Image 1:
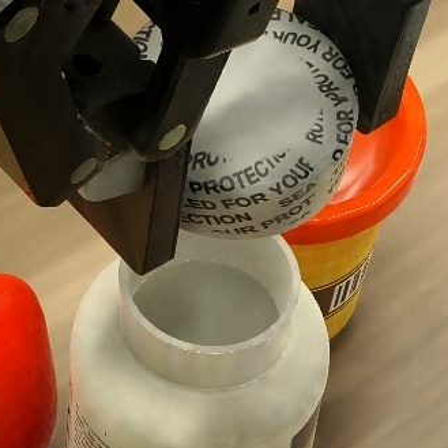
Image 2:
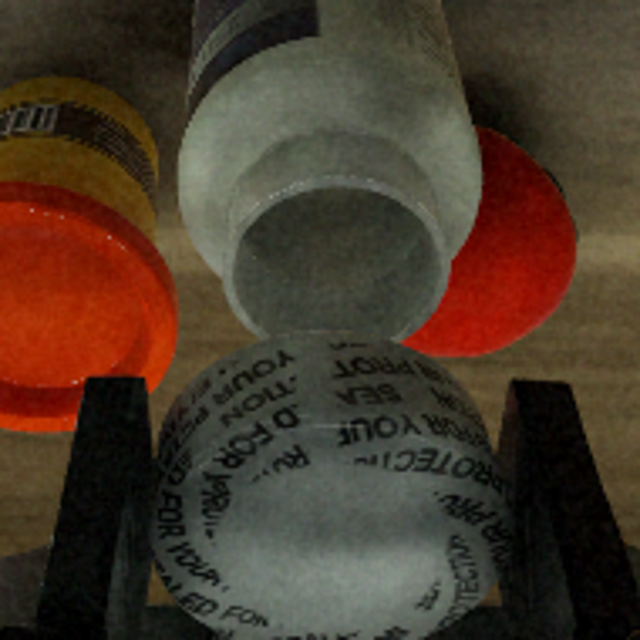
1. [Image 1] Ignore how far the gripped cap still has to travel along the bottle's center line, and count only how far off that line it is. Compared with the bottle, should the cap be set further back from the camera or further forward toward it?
Further forward

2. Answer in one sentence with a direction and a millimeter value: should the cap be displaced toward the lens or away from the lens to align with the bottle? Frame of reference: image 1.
It should be displaced 4.0 mm toward the lens.

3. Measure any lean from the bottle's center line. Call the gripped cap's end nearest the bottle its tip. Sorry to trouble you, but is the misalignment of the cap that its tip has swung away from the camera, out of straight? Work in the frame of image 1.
Yes
